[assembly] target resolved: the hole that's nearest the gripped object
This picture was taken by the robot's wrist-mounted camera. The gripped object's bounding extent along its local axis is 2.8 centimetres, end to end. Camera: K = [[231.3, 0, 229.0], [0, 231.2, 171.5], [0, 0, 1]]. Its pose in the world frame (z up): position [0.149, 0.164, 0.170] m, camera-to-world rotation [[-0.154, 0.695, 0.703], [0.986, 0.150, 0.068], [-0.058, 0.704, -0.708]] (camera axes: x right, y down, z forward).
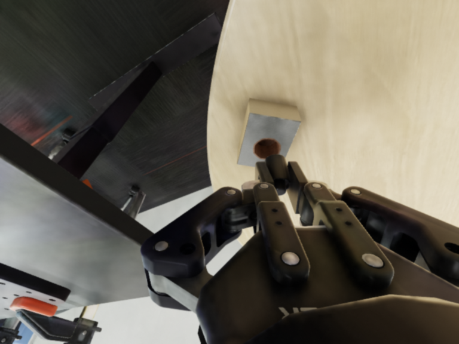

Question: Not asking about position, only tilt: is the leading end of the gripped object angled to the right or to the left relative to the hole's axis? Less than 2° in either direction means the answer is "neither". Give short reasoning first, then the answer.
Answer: Leading end at (275, 160)
20 mm back along its center line: (277, 182)
If it were straight, that would be at (277, 179)
The difference has a component of 0.2 px to the right
At about 1.46 px/mm, that's 0.2 / 1.46 = 0.1 mm
Its back end leans asin(0.1 / 20) = 0° that way
Answer: neither
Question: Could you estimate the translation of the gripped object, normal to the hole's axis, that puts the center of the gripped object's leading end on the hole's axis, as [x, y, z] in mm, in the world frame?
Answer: [2.2, -4.8, 0.0]
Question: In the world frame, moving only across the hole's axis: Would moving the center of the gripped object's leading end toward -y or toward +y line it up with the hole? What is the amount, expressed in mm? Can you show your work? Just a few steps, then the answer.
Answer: Move to the right ≈ -5.3 mm, along [-0.35, 0.94, 0.00]
Move away from the viewer ≈ 0.4 mm, along [0.94, 0.35, 0.00]
y: -5.3 × 0.94 + 0.4 × 0.35 = -4.8 mm
Answer: -y, 4.8 mm
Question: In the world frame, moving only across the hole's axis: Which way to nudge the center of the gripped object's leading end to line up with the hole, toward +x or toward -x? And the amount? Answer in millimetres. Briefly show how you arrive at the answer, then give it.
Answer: Move to the right ≈ -5.3 mm, along [-0.35, 0.94, 0.00]
Move away from the viewer ≈ 0.4 mm, along [0.94, 0.35, 0.00]
x: -5.3 × -0.35 + 0.4 × 0.94 = 2.2 mm
Answer: +x, 2.2 mm
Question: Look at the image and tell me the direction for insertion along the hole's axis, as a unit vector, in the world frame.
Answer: [0.00, 0.00, -1.00]
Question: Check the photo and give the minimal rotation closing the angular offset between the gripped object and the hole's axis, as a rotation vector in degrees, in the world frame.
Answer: [3, -8, 0]
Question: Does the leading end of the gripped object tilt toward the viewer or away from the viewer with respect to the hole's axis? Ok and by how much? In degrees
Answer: Toward, 9°
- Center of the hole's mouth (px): (266, 149)
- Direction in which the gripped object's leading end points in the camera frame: [0.02, -0.80, 0.60]
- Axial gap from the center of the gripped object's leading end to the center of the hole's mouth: 15.2 mm
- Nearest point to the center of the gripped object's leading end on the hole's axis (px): (268, 161)
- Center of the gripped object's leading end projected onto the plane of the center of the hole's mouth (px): (273, 148)
